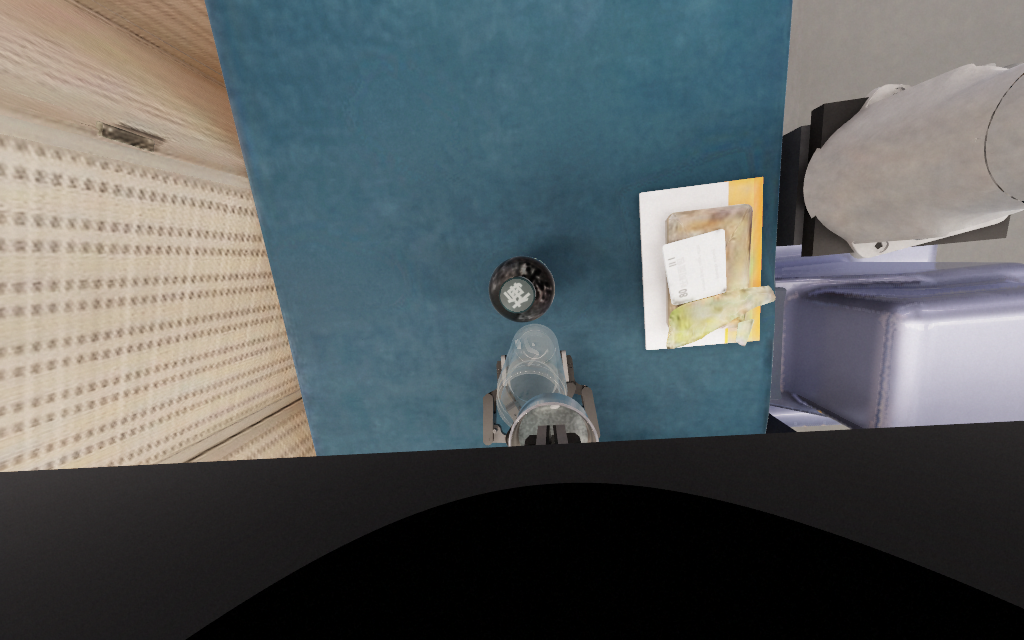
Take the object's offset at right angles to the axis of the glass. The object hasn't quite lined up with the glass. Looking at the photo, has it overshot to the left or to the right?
It has overshot to the right.
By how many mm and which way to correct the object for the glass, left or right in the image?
16.1 mm left
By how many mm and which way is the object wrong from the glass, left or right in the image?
16.1 mm right
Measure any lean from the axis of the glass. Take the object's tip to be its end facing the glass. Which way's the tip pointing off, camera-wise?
Away from the camera.
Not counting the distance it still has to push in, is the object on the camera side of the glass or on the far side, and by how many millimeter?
On the camera side, 18.0 mm.
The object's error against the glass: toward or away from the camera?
Toward
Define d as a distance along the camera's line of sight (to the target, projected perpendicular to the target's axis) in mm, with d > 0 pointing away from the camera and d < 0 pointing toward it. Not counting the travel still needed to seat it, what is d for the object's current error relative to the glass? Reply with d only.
-18.0
